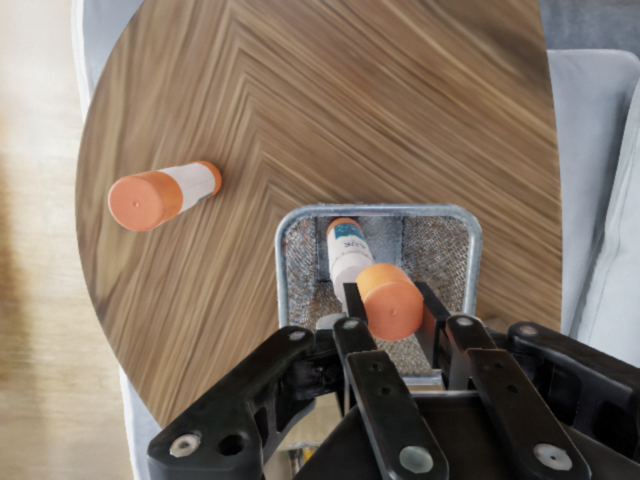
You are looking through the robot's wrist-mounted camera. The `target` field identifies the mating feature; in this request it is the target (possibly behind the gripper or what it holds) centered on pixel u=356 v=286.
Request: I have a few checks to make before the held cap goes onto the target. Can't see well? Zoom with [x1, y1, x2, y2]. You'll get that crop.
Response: [320, 190, 480, 350]
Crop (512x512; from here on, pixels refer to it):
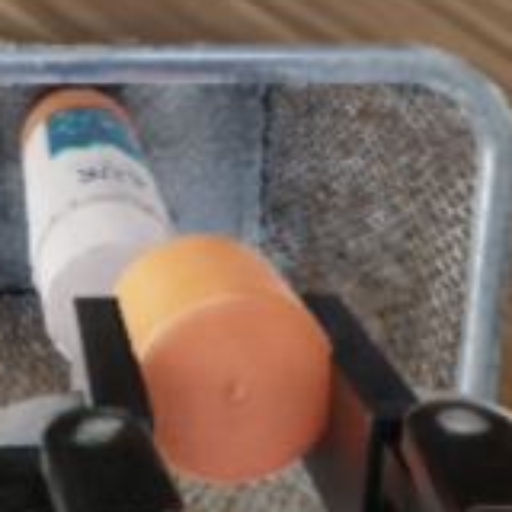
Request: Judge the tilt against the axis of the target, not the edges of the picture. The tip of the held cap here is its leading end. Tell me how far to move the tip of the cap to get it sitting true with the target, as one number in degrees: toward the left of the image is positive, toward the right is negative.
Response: -2°
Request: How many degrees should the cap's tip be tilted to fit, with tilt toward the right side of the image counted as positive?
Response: 2°
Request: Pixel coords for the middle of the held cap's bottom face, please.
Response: (197, 322)
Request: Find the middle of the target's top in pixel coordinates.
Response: (117, 310)
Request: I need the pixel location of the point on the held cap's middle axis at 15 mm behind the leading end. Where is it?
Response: (219, 362)
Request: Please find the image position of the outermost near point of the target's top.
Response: (95, 244)
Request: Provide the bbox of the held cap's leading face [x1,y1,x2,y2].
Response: [104, 233, 290, 409]
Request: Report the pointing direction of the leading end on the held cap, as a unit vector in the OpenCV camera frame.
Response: [-0.02, -0.22, 0.98]
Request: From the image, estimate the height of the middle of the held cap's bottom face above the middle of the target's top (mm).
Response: 15
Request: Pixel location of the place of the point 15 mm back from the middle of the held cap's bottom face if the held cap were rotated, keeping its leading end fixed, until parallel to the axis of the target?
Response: (216, 369)
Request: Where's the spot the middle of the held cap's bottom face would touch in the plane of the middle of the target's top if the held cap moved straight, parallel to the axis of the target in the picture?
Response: (181, 283)
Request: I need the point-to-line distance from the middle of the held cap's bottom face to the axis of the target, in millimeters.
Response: 11
